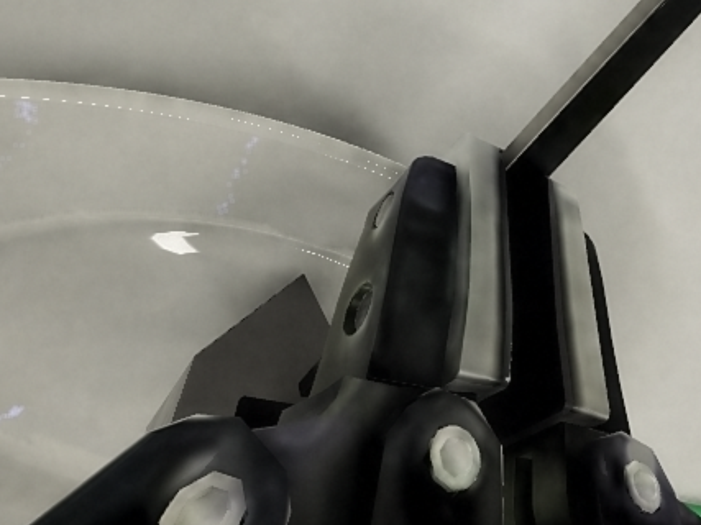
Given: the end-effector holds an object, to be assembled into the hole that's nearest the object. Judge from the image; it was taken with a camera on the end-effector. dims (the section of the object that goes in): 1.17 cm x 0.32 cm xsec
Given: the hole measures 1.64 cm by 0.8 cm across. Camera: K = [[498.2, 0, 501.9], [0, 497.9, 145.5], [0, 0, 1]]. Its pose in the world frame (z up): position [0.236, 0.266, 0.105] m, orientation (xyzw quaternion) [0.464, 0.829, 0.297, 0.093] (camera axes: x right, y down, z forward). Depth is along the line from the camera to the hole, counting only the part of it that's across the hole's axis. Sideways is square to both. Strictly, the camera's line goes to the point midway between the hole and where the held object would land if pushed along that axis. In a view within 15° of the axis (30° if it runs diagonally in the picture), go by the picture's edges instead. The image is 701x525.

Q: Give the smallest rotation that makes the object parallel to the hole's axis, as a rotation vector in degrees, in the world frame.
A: [0, -1, -1]

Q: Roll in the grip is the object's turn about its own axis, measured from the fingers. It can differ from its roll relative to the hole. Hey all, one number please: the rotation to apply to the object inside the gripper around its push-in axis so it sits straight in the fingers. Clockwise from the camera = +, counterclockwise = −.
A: 24°

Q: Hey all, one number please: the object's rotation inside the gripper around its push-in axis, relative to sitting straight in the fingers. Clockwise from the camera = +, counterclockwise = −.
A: -24°

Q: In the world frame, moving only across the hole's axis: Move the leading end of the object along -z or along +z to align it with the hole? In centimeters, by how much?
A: +z, 0.67 cm

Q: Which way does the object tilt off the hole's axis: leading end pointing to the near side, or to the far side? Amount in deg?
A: Far side, 1°

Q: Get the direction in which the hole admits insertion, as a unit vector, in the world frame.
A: [1.00, -0.06, 0.00]

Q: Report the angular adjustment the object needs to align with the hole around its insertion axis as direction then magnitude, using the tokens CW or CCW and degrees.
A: CW 22

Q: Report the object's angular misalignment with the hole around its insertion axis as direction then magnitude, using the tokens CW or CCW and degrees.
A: CCW 22

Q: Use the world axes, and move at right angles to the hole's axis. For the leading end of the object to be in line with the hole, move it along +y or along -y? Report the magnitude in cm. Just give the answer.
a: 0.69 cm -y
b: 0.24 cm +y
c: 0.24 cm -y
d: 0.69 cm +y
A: a

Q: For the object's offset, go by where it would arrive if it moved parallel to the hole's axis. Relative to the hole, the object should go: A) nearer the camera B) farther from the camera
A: A

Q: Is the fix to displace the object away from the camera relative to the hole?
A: No

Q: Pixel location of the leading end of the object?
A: (321, 386)

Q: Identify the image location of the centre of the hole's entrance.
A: (275, 420)

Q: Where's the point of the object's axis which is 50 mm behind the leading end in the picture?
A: (444, 252)

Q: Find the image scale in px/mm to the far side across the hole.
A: 5.1

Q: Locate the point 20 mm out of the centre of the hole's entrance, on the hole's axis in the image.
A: (318, 372)

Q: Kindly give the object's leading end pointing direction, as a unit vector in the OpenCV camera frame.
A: [-0.59, 0.69, 0.43]

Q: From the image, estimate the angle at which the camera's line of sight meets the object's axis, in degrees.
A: 34°

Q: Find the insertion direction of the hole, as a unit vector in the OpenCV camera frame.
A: [-0.60, 0.69, 0.41]

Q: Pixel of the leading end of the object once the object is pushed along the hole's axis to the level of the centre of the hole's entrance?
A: (313, 396)
